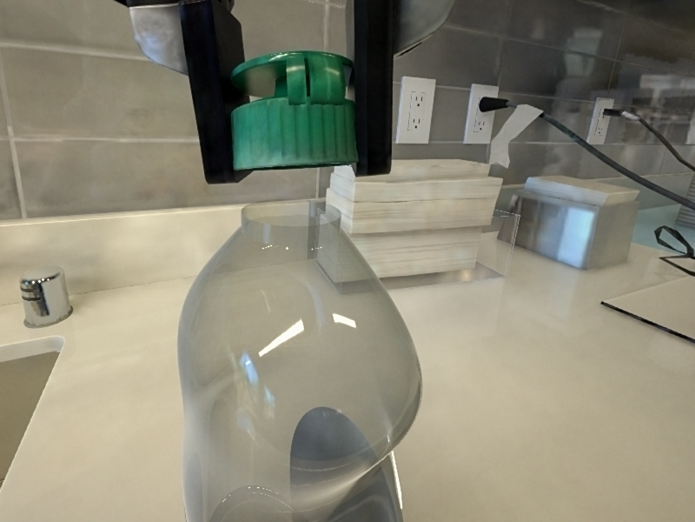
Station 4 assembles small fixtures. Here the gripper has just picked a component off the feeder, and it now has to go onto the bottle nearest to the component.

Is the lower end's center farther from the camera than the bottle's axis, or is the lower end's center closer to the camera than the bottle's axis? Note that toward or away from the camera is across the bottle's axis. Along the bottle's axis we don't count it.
Farther
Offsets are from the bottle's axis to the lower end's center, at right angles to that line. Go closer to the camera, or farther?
Closer.
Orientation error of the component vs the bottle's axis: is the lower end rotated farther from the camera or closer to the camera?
Closer
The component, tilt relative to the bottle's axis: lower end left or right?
Right
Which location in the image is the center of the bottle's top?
(290, 228)
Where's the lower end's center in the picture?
(298, 167)
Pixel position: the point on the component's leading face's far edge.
(298, 168)
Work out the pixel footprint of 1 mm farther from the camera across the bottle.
1.4
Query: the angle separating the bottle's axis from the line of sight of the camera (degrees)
71°
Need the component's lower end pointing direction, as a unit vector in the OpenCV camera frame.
[0.06, 1.00, 0.06]
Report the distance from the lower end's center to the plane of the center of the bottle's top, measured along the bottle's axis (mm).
14.3 mm
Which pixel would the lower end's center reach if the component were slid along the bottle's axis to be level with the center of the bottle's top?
(296, 226)
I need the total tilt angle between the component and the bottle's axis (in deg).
11°
